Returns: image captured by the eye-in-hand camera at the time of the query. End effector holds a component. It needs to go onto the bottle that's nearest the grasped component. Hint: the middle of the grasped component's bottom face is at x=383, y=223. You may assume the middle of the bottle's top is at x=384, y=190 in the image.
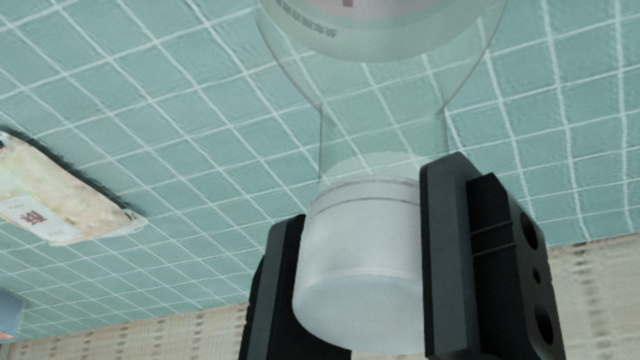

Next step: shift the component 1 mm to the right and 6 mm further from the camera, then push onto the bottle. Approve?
No. That move goes the wrong way. Tilt the component's back end 4.4° to the right and 6.5° further from the camera, pivoting on its leading end. Move the component 1 mm to the right and 6 mm nearer to the camera. Then push it straight on.
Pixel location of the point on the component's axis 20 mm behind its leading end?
x=377, y=315
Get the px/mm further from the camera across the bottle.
2.7
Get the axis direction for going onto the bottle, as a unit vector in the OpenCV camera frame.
[0.03, -0.83, 0.55]
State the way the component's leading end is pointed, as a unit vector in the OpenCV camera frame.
[0.12, -0.77, 0.63]
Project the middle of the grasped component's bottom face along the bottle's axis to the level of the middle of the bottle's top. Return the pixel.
x=382, y=205
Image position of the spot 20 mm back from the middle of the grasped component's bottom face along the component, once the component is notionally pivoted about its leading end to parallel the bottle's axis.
x=386, y=320
